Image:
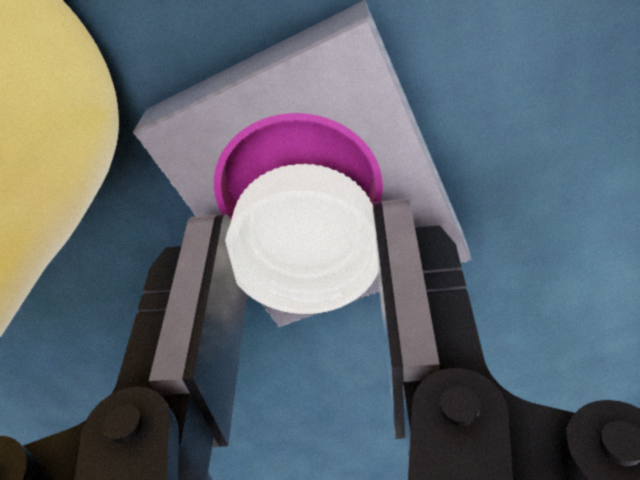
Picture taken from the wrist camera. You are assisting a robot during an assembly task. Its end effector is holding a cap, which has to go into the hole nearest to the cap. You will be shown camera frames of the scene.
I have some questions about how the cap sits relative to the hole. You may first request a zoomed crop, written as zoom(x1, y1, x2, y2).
zoom(150, 40, 500, 390)
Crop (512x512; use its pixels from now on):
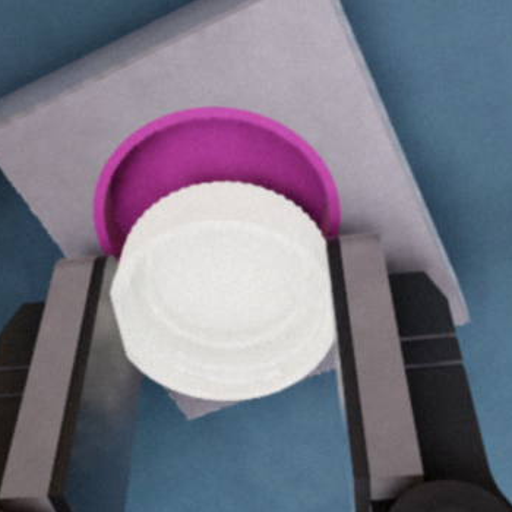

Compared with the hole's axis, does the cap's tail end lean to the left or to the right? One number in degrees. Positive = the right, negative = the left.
-0.7

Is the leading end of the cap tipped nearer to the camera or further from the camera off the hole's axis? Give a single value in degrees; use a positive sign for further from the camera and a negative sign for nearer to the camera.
-0.3

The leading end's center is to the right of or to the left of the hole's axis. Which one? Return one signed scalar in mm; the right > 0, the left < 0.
2

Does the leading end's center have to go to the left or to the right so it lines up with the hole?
Left

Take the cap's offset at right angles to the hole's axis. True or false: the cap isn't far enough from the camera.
False
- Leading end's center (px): [226, 269]
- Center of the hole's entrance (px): [217, 221]
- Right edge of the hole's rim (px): [329, 227]
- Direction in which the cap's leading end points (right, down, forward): [0.02, -0.60, 0.80]
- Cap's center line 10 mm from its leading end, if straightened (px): [225, 313]
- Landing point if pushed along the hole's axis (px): [227, 261]
